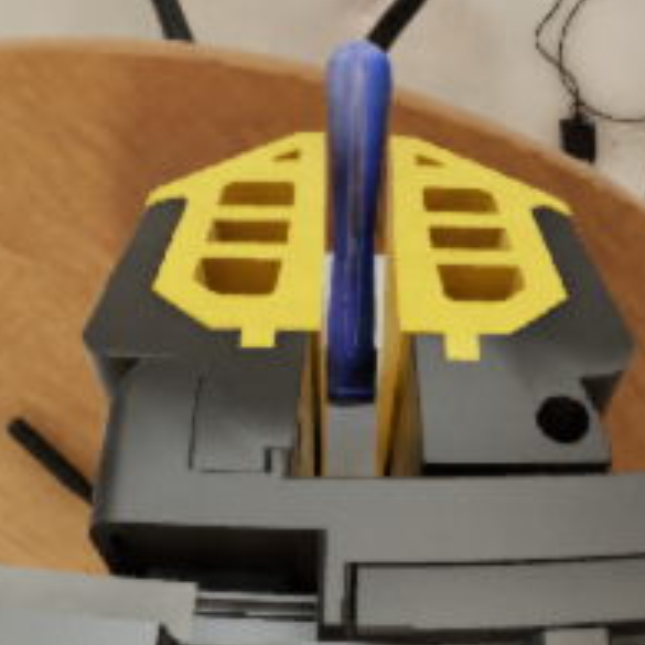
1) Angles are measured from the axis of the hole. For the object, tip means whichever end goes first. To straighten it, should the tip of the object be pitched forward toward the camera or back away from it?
The tip should be pitched forward toward the camera.
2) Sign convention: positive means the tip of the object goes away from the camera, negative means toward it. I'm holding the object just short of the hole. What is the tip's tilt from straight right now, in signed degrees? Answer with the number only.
2
